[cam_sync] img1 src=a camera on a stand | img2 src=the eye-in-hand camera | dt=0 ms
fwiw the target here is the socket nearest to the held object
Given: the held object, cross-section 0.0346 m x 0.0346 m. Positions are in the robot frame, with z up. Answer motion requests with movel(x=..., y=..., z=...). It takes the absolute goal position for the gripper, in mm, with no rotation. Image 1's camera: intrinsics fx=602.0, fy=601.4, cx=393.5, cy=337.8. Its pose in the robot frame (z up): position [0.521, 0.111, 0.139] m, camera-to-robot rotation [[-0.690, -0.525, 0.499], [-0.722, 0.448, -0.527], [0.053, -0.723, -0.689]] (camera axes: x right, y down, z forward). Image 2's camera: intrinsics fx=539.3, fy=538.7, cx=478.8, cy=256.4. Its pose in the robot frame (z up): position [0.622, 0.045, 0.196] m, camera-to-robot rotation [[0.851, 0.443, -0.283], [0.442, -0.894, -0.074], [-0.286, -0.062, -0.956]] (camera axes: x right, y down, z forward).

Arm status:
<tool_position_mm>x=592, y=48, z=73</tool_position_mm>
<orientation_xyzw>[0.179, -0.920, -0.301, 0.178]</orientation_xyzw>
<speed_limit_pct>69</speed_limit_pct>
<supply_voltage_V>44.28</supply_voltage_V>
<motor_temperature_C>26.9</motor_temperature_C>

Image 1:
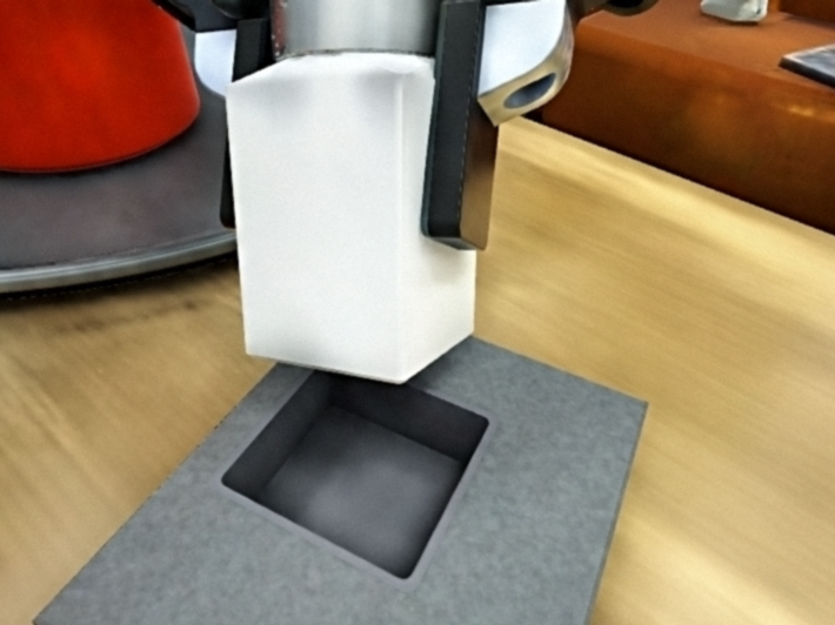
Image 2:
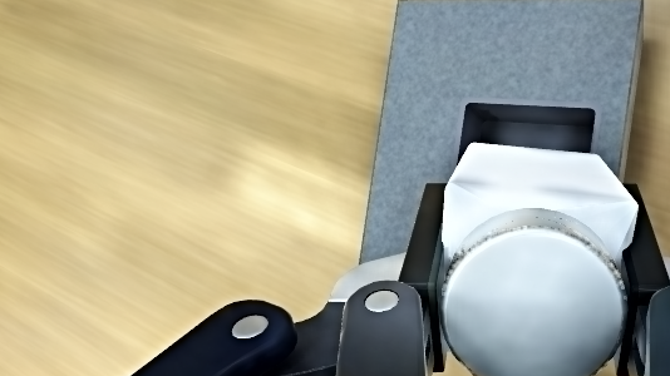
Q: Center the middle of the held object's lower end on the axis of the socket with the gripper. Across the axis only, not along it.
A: movel(x=581, y=59, z=73)
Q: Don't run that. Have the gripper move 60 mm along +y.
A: movel(x=592, y=108, z=73)
